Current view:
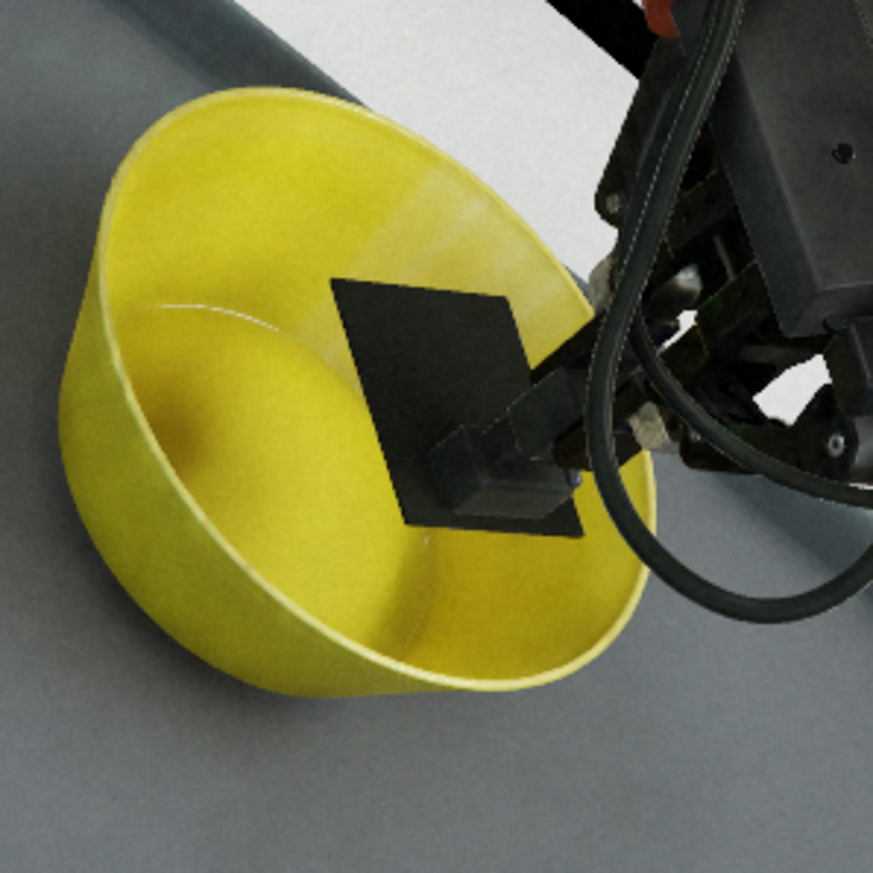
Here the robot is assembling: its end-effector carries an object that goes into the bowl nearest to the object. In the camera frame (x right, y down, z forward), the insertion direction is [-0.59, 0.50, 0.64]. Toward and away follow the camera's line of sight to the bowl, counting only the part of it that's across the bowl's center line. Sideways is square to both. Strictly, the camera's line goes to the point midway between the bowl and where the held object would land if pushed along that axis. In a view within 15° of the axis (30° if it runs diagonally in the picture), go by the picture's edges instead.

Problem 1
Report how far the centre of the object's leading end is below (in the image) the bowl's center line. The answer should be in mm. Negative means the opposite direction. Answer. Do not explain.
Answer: 17.5

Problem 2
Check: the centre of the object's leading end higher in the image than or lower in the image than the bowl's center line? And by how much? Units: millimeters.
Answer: lower, 17.5 mm

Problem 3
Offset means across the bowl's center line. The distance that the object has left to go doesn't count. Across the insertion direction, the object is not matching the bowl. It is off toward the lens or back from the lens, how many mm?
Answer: Back from the lens, 2.5 mm.

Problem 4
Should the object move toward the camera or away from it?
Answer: toward

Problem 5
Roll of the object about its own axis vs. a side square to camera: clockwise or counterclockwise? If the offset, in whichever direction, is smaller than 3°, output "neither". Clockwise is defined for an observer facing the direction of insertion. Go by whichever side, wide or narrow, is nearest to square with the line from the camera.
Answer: clockwise

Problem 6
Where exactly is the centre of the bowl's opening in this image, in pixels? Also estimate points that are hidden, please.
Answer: (385, 378)

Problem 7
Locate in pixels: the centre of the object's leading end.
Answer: (454, 410)

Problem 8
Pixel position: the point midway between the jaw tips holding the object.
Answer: (567, 422)

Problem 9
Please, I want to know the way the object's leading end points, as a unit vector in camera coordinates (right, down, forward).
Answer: [-0.59, 0.50, 0.63]

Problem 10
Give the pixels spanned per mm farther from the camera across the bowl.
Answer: 2.5

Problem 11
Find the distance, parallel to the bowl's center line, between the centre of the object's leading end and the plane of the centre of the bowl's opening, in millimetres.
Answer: 9.1 mm

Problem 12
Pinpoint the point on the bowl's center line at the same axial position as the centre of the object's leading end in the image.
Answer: (406, 361)

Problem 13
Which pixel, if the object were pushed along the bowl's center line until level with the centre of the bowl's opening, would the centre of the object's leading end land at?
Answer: (433, 427)
